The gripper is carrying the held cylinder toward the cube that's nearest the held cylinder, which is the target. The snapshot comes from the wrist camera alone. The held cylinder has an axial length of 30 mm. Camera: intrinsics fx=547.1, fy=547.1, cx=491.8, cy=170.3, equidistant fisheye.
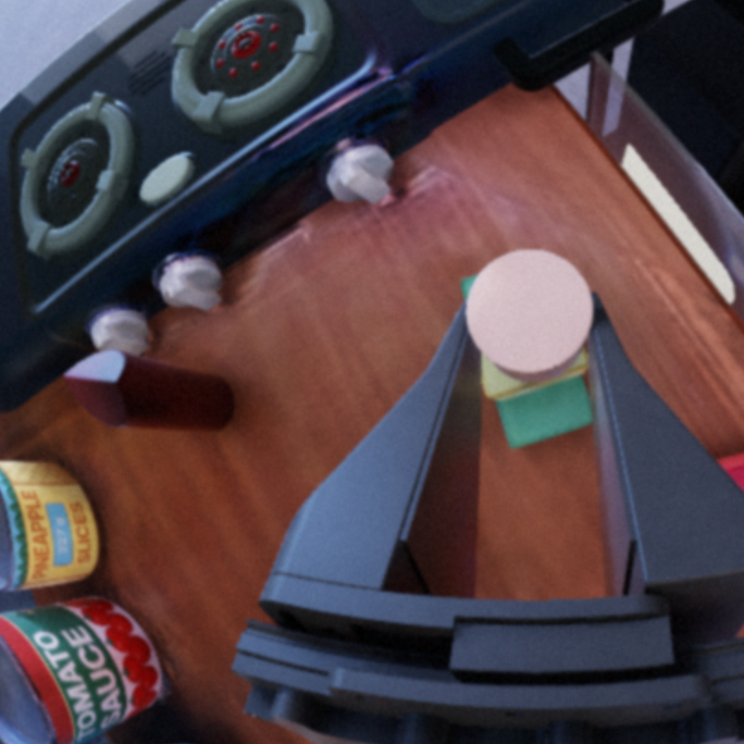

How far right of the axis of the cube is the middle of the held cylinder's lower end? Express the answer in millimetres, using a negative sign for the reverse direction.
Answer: 3.2
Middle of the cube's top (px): x=523, y=336
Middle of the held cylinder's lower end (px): x=533, y=331
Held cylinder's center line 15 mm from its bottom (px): x=531, y=321
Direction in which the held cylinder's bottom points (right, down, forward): [0.11, 0.45, 0.89]

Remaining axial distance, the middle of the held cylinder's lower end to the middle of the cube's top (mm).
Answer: Unclear when looking along the axis: roughly 0 to 10 mm. A look from the side would settle it.
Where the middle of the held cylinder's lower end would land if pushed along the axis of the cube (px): x=534, y=334
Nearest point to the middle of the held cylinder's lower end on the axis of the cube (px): x=522, y=333
